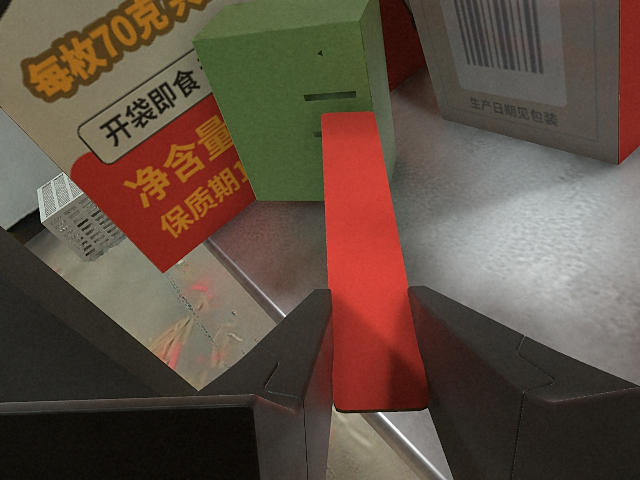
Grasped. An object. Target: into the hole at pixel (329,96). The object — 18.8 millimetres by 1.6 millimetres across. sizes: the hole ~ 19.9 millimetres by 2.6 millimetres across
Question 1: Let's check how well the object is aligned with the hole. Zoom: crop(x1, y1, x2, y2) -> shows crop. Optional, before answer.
crop(190, 30, 440, 280)
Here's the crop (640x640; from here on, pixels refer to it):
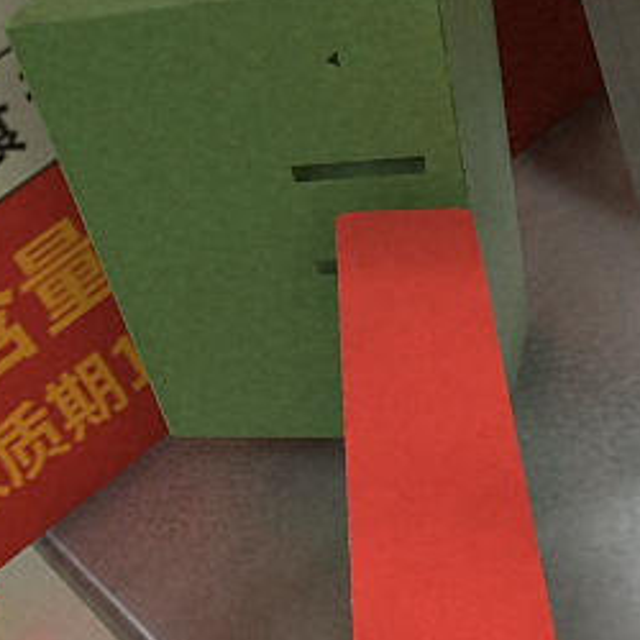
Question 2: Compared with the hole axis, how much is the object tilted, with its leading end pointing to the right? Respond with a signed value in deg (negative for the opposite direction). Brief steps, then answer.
Leading end at x=403, y=215
50 mm back along its center line: x=432, y=465
If it were straight, that would be at x=311, y=464
The difference has a component of 111.5 px to the right
At about 9.11 px/mm, that's 111.5 / 9.11 = 12.2 mm
Its rear end leans asin(12.2 / 50) = 14° that way, so its leading end points to the left
=> -14
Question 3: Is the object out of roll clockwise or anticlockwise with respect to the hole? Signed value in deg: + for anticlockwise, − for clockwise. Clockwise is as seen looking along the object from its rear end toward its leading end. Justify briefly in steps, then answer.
Across its leading end, its midline runs from x=336, y=217 to x=470, y=213
Matched to the hole, that would run from x=338, y=229 to x=470, y=201
So it's rolled about 11° clockwise
=> -11
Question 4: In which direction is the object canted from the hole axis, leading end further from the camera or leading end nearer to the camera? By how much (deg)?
further, 6 degrees
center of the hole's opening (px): x=357, y=169
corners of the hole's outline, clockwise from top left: x=290, y=165, x=423, y=156, x=426, y=173, x=294, y=182
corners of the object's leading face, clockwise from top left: x=336, y=212, x=471, y=208, x=470, y=218, x=336, y=223
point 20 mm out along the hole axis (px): x=322, y=249
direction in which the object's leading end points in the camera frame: [-0.02, -0.73, 0.68]
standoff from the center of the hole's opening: 7.7 mm
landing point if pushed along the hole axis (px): x=414, y=185
